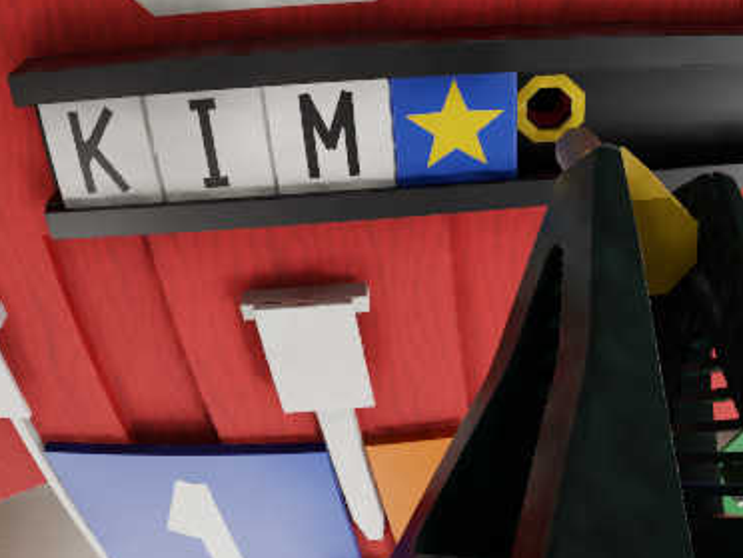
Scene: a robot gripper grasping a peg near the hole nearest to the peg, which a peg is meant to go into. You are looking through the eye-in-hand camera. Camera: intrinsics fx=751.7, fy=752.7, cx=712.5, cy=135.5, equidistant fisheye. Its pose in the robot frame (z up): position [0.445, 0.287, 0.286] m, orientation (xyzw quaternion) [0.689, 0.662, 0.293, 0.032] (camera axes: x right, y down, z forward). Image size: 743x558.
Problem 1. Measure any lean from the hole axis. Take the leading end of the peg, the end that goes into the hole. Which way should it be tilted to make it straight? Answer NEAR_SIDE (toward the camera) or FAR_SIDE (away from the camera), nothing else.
NEAR_SIDE

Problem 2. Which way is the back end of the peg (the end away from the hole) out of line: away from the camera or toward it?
Toward it

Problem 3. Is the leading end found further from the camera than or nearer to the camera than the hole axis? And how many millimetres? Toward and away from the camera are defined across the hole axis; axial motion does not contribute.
3.3 mm nearer

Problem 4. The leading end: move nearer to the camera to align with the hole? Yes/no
No

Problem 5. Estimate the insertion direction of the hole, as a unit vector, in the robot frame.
[0.00, 0.00, -1.00]

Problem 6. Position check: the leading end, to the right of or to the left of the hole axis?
Right

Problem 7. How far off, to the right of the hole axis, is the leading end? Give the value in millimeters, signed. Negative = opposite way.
2.0

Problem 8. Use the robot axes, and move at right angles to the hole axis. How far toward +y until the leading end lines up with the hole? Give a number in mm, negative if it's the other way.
-0.8

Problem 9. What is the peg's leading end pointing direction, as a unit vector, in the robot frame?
[0.18, 0.01, -0.98]
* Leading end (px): (574,144)
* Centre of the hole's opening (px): (549,109)
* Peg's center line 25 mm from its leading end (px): (599,181)
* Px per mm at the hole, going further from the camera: 3.6
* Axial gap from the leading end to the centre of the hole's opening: 27.6 mm
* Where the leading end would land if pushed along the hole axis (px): (551,95)
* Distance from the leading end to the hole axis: 3.8 mm
